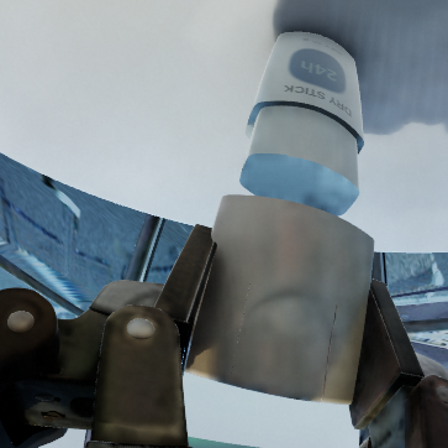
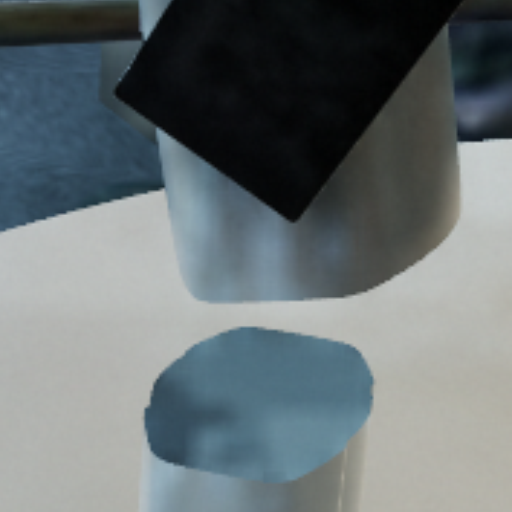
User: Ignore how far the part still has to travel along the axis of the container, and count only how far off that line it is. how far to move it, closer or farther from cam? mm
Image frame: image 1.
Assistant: farther, 5.0 mm
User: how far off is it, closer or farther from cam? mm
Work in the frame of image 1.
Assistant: closer, 5.0 mm
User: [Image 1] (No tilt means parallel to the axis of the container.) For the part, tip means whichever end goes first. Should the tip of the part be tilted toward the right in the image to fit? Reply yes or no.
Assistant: no
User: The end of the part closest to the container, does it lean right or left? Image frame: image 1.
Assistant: It leans right.
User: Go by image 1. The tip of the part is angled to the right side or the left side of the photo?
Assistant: It is angled to the right side.
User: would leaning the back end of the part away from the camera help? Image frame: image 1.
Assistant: no
